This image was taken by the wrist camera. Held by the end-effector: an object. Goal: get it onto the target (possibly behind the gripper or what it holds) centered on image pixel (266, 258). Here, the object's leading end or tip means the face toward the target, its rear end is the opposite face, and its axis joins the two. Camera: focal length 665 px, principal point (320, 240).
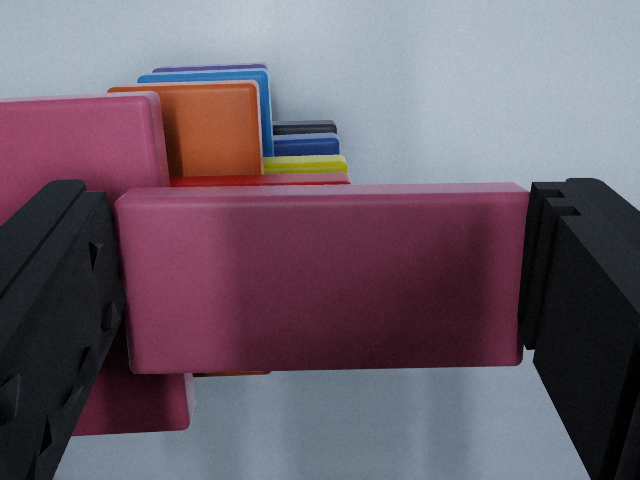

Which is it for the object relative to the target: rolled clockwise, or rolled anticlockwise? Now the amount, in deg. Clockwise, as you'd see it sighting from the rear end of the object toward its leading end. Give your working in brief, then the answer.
Across its leading end, its midline runs from (135, 271) to (512, 264)
Matched to the target, that would run from (135, 272) to (512, 262)
So it's rolled about 0°
So: 0 deg
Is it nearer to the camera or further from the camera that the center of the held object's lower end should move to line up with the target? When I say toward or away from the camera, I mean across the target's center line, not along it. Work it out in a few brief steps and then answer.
Leading end at (324, 267), target at (266, 258)
Gap along the axis ≈ 10.2 mm
Pushed straight on, it lands at (322, 239)
Its miss has a component of 20.9 px nearer to the camera
Scale that way ≈ 7.31 px/mm
Offset = 20.9 / 7.31 = 2.9 mm
So: Further
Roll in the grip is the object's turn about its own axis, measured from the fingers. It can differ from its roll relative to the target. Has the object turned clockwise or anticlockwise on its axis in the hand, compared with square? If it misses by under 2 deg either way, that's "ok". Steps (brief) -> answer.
Across its leading end, its midline runs from (135, 271) to (512, 264)
Square in the fingers, that would run from (135, 268) to (512, 266)
So it's rolled about 1° anticlockwise
So: ok
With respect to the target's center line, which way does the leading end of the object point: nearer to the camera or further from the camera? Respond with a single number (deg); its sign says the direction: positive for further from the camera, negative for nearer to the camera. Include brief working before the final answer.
Leading end at (324, 267)
10 mm back along its center line: (327, 299)
If it were straight, that would be at (328, 303)
The difference has a component of 3.6 px nearer to the camera
At about 9.22 px/mm, that's 3.6 / 9.22 = 0.4 mm
Its rear end leans asin(0.4 / 10) = 2° that way, so its leading end points further from the camera
So: 2
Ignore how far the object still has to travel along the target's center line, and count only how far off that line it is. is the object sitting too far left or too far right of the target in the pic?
too far right
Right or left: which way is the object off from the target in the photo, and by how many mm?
Right, 7.1 mm
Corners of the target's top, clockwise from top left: (170, 185), (355, 181), (355, 326), (183, 330)
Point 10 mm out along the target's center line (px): (262, 288)
